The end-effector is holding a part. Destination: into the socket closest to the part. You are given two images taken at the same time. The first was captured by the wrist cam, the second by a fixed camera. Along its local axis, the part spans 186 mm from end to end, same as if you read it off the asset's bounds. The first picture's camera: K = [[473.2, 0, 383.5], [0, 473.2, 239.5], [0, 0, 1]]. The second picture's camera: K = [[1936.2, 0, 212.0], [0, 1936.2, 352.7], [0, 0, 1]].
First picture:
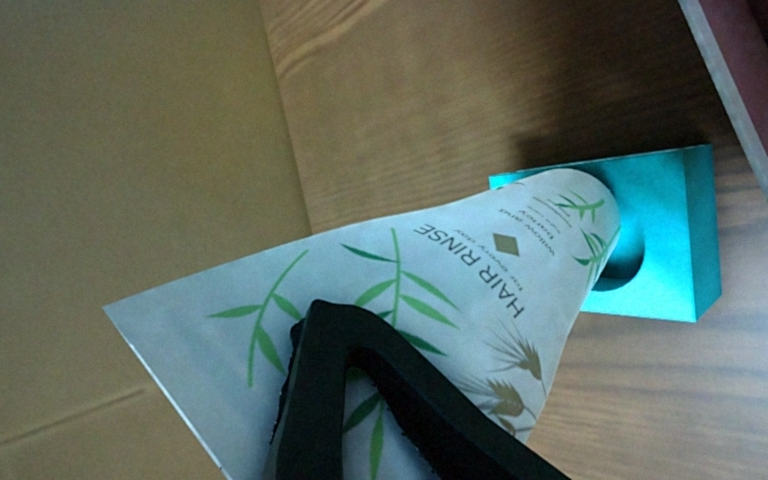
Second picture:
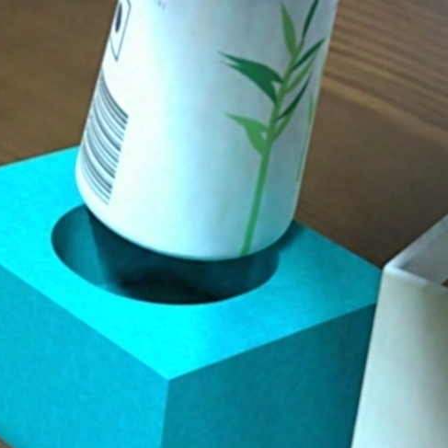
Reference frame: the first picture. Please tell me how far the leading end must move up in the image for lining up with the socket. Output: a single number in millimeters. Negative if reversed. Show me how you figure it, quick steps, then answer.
Leading end at (563, 221), socket at (586, 239)
Gap along the axis ≈ 7.5 mm
Pushed straight in, it lands at (571, 218)
Its miss has a component of 24.6 px up in the image
Scale that way ≈ 2.15 px/mm
Offset = 24.6 / 2.15 = 11.4 mm
Answer: -11.4
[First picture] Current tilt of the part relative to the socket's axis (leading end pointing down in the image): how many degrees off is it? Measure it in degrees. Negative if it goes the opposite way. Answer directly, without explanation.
-6
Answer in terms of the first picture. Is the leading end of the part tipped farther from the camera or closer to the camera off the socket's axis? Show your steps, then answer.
Leading end at (563, 221)
50 mm back along its center line: (525, 249)
If it were straight, that would be at (502, 242)
The difference has a component of 17.2 px closer to the camera
At about 2.19 px/mm, that's 17.2 / 2.19 = 7.9 mm
Its tail end leans asin(7.9 / 50) = 9° that way, so its leading end points farther from the camera
Answer: farther
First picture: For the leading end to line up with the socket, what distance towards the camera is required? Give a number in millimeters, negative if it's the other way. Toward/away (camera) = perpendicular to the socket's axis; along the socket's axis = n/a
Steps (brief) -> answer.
The first picture: leading end at (563, 221), socket at (586, 239)
The second picture: leading end at (184, 193), socket at (165, 245)
Let g be the gap along the axis, d the offset away from the first picture's camera, and s the offset downward in the first picture
s ≈ -11.4 mm
In the first picture it looks 5.3 mm out along the axis: 0.46 g + 0.89 d + 0.05 s = 5.3
In the second picture it looks 11.9 mm out along the axis: 0.89 g + 0.21 d - 0.41 s = 11.9
Solving: g = 7.5 mm, d = 2.7 mm
Answer: 2.7
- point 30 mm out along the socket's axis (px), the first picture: (554, 252)
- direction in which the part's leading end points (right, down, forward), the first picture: [0.59, -0.24, 0.77]
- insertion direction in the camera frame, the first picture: [0.73, -0.19, 0.65]
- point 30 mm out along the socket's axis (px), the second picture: (180, 118)
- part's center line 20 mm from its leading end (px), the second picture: (201, 118)
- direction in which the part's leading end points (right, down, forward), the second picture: [-0.19, 0.74, 0.64]
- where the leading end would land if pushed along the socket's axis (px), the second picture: (181, 223)
